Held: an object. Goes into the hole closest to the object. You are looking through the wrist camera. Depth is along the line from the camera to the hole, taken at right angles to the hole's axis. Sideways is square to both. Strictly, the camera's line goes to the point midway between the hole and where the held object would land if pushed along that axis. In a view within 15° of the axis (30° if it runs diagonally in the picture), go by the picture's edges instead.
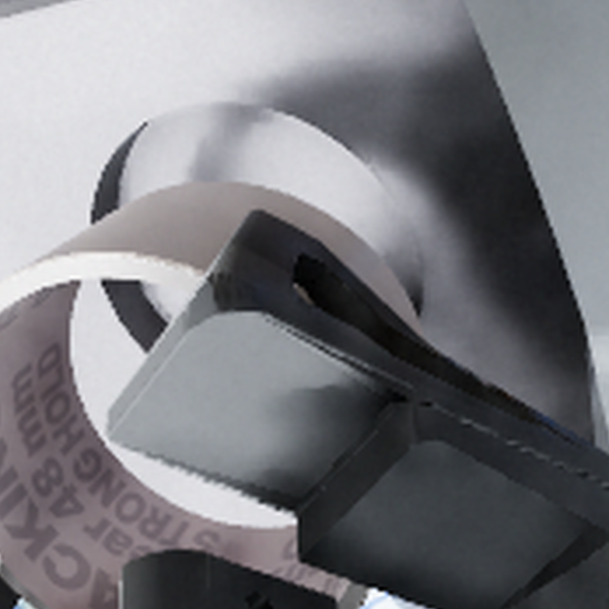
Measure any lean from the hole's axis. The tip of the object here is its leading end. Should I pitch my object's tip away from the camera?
No.
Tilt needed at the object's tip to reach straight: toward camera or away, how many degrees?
Toward, 11°
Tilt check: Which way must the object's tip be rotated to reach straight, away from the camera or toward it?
The tip must be rotated 11° toward the camera.
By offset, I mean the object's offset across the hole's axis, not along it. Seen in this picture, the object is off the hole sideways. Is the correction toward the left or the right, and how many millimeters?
Toward the left, 11 mm
